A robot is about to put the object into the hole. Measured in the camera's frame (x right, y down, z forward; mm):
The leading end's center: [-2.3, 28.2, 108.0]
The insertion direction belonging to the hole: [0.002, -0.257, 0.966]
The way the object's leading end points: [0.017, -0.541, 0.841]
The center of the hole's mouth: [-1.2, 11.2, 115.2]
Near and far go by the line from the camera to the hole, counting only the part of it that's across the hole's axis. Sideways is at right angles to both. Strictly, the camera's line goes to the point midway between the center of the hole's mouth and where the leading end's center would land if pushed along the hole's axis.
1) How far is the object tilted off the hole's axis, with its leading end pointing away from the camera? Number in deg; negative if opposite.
-18

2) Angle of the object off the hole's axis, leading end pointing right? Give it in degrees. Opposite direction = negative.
0

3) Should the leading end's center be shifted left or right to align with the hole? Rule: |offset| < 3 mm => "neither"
neither

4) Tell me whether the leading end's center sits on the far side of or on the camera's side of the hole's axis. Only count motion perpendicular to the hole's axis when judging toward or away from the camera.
far side
